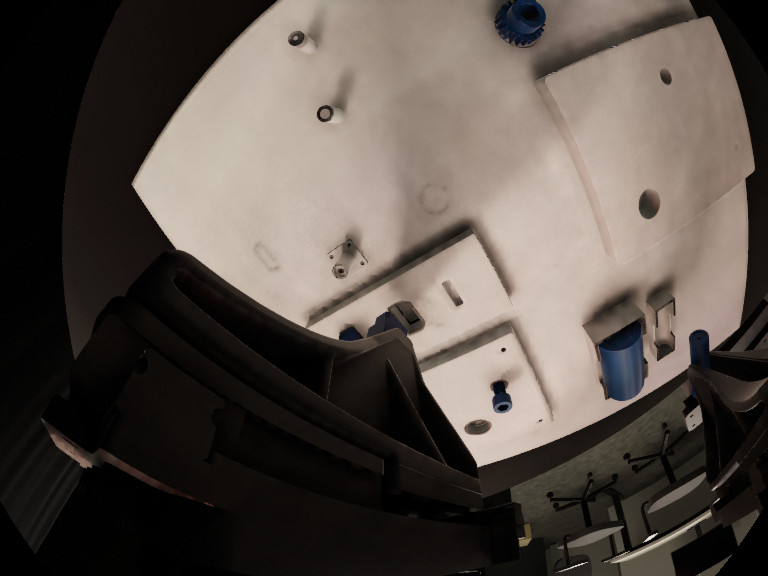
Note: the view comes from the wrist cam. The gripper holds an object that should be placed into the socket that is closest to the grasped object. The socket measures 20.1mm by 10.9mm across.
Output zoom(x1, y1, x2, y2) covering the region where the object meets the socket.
zoom(330, 250, 440, 360)
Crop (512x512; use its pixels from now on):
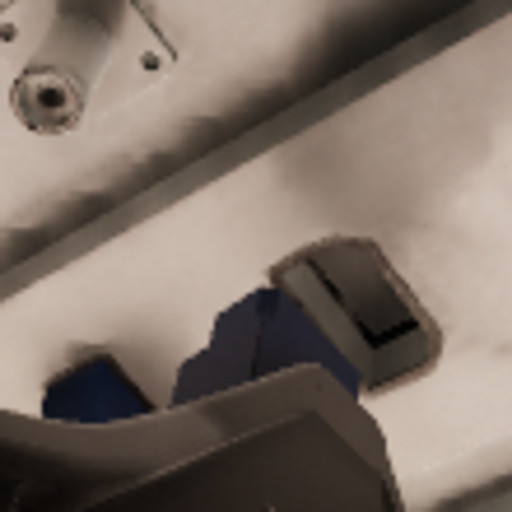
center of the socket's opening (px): (362, 315)
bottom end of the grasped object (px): (292, 349)
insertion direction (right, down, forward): [0.12, -0.48, 0.87]
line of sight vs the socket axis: 34.3°
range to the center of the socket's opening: 17.0 cm
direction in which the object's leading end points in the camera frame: [0.11, -0.48, 0.87]
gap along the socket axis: 14 mm
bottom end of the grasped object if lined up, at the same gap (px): (356, 383)
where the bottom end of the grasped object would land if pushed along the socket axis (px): (303, 282)

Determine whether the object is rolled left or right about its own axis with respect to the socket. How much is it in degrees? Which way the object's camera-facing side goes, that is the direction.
left, 5.1°

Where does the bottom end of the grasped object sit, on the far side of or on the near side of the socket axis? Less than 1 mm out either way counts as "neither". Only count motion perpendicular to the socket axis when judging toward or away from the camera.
near side

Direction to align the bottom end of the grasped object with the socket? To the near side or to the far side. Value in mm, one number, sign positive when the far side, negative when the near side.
+4

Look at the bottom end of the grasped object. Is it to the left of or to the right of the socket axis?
left
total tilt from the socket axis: 0.5°
